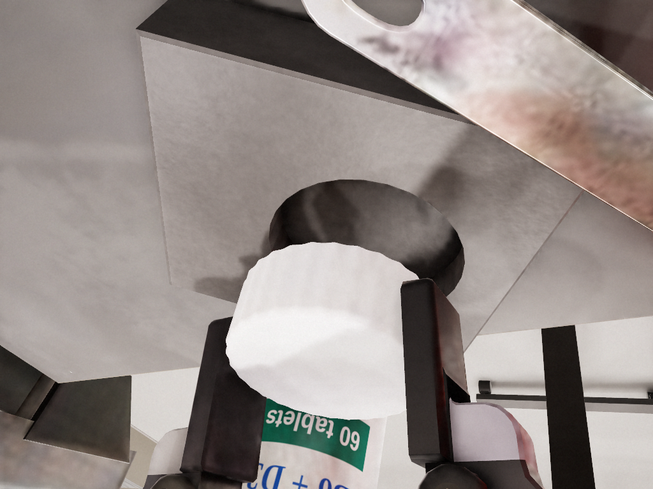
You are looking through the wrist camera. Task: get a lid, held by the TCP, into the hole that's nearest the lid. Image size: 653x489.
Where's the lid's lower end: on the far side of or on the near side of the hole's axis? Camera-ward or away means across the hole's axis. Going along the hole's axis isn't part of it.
Far side

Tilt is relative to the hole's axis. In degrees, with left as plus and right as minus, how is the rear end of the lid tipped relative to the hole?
-3°

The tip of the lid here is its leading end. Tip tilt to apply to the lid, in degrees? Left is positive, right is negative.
-3°

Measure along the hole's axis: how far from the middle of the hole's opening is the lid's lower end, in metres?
0.0120 m

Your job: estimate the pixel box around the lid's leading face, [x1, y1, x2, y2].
[244, 241, 436, 361]

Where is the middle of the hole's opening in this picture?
x=363, y=256

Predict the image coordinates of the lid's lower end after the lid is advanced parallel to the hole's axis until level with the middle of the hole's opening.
x=346, y=275

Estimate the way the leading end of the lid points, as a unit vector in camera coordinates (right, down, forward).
[0.16, -0.72, 0.68]

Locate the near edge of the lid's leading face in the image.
x=352, y=244

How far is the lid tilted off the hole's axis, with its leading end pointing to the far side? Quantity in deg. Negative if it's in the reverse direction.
1

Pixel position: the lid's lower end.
x=338, y=309
